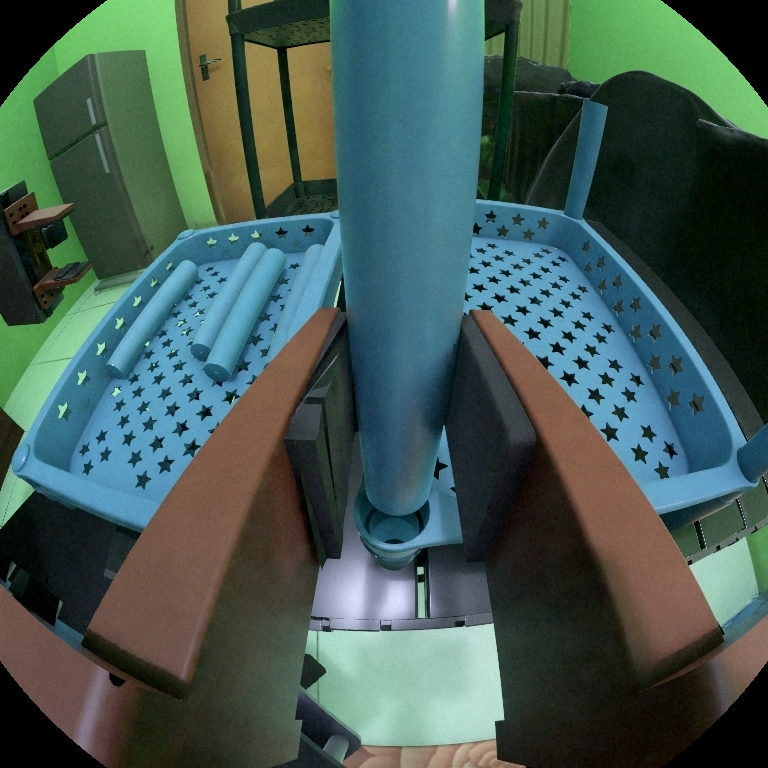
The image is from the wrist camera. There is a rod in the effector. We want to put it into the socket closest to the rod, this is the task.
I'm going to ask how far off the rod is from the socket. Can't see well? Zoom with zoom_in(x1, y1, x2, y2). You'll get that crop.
zoom_in(230, 270, 530, 570)
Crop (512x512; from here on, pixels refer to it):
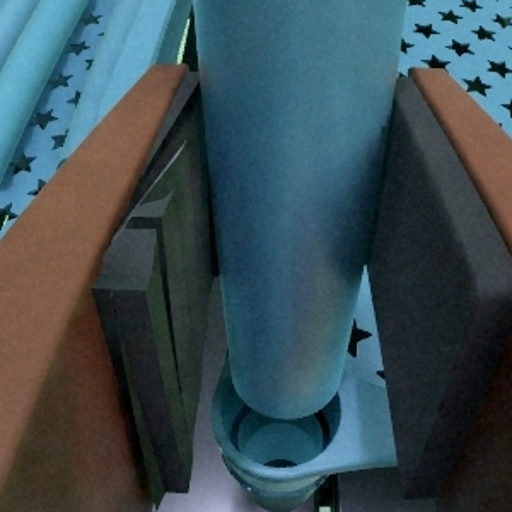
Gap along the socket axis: 2.7 mm
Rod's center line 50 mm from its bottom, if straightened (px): (292, 161)

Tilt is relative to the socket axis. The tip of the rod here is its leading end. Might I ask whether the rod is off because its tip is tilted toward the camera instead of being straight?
Yes

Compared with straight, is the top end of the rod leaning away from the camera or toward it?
Away
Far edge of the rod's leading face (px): (286, 333)
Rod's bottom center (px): (286, 375)
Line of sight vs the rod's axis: 33°
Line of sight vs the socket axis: 18°

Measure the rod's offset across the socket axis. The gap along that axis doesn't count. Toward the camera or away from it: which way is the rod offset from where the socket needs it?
Away

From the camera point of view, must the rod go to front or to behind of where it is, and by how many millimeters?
To front, 5.1 mm
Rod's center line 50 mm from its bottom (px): (297, 98)
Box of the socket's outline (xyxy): [221, 356, 340, 466]
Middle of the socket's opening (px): (280, 409)
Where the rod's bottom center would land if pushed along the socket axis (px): (286, 381)
